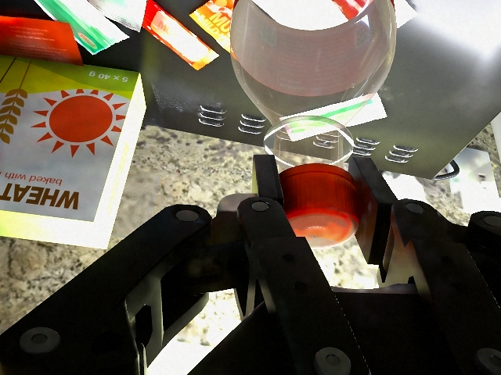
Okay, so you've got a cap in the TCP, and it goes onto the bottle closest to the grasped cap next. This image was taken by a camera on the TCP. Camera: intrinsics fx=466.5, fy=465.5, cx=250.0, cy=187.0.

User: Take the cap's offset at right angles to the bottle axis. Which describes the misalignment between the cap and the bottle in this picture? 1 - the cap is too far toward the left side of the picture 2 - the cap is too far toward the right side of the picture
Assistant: 2

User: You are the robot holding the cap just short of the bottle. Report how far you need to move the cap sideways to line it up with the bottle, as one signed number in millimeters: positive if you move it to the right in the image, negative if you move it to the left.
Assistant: -2 mm

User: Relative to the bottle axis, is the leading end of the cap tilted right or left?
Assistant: Left
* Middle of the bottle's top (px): (308, 148)
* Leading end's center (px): (311, 188)
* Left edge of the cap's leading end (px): (269, 190)
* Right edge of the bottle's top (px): (354, 148)
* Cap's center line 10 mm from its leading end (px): (313, 213)
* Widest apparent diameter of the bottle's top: 90 px
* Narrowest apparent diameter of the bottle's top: 55 px
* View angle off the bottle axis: 53 degrees
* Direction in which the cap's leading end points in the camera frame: [0.01, -0.83, 0.55]
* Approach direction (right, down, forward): [0.08, -0.84, 0.53]
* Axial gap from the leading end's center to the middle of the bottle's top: 18 mm
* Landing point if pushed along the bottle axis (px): (312, 148)
